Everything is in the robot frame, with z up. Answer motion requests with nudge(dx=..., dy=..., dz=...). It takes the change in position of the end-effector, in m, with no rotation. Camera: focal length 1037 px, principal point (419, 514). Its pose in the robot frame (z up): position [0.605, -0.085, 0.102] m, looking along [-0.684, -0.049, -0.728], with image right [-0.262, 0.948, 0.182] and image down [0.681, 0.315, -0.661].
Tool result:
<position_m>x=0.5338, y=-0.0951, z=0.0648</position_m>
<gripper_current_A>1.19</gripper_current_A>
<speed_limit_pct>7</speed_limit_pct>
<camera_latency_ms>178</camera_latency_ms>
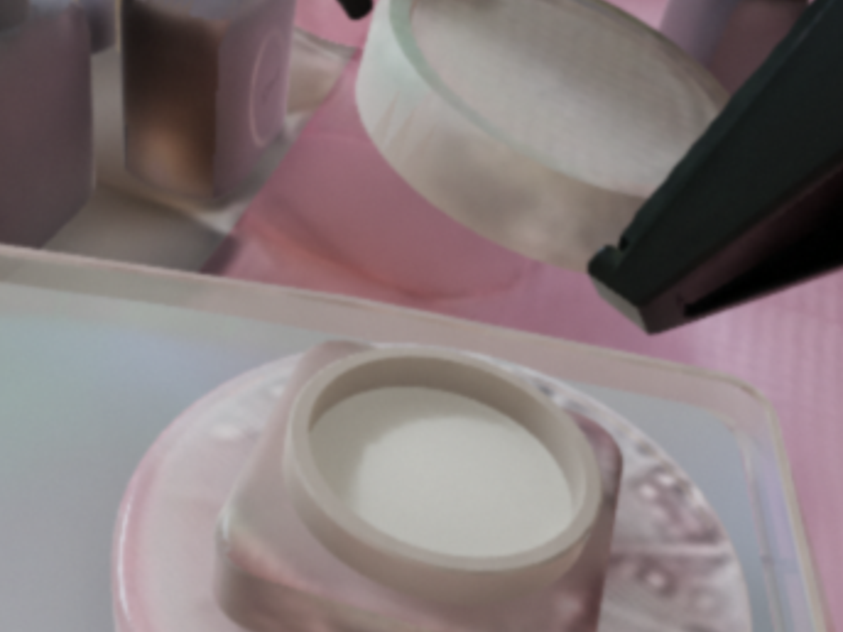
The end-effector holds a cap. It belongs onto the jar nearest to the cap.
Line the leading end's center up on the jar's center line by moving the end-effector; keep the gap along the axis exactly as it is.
nudge(dx=0.0179, dy=0.0004, dz=0.0000)
